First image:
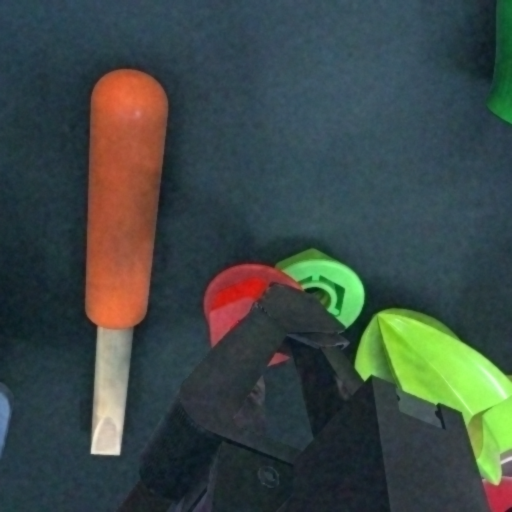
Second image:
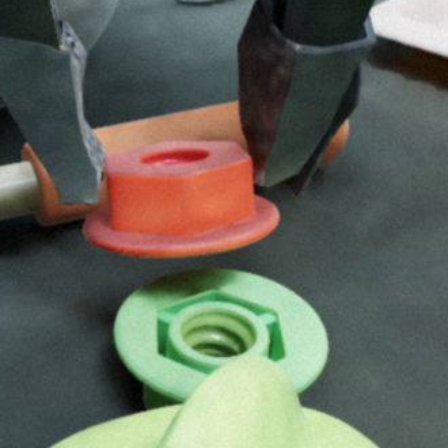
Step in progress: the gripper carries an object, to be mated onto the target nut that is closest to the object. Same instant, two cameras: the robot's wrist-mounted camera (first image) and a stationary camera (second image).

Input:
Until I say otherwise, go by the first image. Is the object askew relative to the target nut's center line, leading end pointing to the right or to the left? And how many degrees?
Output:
15 deg right
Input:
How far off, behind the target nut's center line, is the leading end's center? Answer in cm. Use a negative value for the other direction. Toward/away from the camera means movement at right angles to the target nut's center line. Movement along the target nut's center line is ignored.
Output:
-0.78
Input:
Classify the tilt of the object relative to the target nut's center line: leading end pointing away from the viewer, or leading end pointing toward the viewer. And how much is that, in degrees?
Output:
7 deg away
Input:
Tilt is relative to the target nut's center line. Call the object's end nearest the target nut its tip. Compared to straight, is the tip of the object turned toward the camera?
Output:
No
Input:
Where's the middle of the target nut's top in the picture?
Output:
(312,304)
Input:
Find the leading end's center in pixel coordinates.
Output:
(258,310)
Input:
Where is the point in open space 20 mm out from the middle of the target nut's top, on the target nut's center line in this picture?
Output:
(322,346)
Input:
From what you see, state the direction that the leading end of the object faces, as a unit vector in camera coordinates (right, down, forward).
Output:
[0.21, -0.50, 0.84]
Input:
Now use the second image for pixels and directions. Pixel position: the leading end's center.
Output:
(179,226)
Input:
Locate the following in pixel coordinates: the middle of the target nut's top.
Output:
(218,326)
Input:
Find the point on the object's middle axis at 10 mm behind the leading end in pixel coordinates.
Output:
(175,173)
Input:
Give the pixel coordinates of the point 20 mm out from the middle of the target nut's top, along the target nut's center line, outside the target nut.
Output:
(225,225)
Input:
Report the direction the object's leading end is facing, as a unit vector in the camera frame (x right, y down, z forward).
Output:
[0.12, 0.95, 0.29]
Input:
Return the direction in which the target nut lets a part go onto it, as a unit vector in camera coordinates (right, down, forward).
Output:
[0.07, 0.84, 0.54]
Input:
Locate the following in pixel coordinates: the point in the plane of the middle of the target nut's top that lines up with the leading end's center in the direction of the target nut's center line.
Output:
(177,262)
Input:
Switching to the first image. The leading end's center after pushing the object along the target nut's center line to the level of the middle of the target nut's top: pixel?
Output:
(256,294)
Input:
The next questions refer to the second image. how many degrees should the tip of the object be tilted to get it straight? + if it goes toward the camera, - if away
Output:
-15°
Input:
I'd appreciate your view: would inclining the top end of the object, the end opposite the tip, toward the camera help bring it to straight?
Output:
Yes
